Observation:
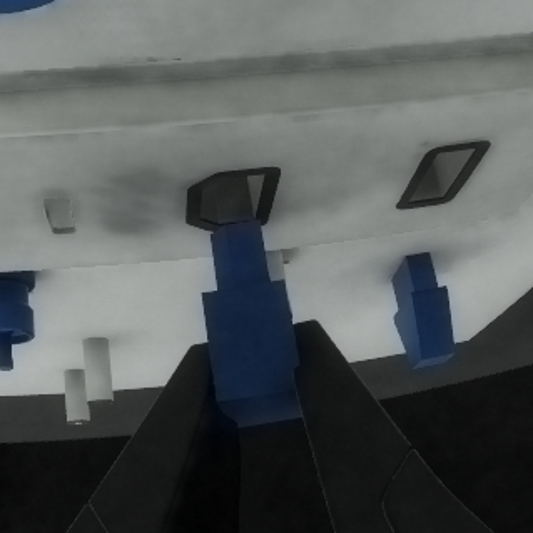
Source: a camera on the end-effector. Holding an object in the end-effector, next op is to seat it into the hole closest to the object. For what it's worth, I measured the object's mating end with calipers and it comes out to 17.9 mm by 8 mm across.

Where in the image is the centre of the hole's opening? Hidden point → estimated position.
(230, 203)
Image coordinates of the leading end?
(239, 246)
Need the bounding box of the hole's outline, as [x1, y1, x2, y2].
[200, 175, 264, 225]
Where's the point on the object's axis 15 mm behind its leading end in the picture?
(253, 333)
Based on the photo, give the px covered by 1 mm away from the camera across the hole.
2.5
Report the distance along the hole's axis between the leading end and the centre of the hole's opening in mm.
7 mm
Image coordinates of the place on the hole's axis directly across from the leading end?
(236, 243)
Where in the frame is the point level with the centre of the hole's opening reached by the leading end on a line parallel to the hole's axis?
(233, 206)
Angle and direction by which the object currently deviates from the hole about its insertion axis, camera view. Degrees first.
8.3° counterclockwise
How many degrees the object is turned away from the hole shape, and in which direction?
8.3° counterclockwise
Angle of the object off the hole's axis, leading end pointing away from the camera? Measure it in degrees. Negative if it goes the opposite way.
3.0
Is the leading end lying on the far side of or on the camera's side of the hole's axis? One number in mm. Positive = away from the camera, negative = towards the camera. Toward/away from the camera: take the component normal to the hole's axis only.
2
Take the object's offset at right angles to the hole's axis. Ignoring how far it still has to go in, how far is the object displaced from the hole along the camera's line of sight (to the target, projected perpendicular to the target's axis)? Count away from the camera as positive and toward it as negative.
+2 mm
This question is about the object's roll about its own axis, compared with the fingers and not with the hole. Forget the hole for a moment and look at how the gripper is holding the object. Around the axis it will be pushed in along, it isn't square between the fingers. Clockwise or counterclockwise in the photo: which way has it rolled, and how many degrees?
clockwise, 7.3 degrees
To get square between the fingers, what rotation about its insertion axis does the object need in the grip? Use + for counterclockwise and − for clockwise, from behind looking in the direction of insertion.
7.3°
